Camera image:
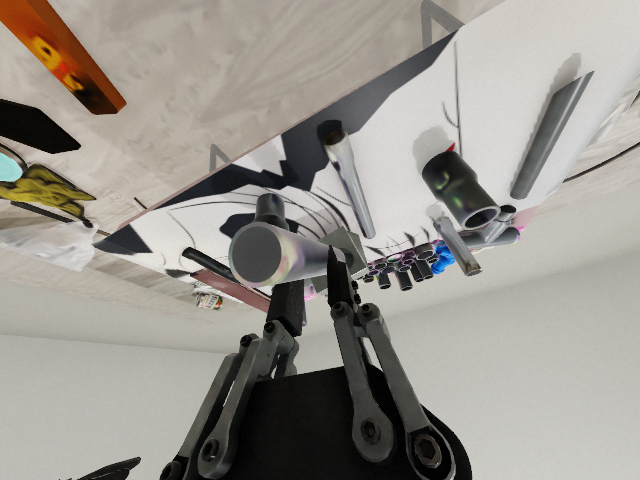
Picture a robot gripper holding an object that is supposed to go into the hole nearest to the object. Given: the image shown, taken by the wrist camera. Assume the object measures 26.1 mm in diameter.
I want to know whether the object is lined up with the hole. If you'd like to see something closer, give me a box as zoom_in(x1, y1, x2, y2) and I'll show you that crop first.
zoom_in(270, 210, 370, 310)
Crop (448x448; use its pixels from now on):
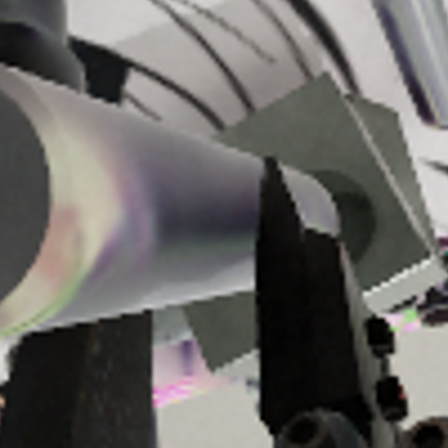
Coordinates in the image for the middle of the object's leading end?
(283, 225)
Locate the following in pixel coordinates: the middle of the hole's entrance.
(321, 222)
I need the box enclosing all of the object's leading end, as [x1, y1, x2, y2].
[230, 170, 338, 281]
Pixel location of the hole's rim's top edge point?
(320, 170)
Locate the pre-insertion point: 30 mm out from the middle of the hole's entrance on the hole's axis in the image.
(295, 203)
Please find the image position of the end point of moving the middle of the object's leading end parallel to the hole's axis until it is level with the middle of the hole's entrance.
(328, 254)
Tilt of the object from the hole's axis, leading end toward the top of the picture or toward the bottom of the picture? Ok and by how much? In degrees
up, 8.6°
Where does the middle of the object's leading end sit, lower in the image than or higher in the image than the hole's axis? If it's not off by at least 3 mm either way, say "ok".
lower
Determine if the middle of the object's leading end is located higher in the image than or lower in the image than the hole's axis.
lower
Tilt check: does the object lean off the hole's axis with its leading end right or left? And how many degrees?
left, 2.5°
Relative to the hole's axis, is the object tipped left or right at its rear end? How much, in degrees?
right, 2.5°
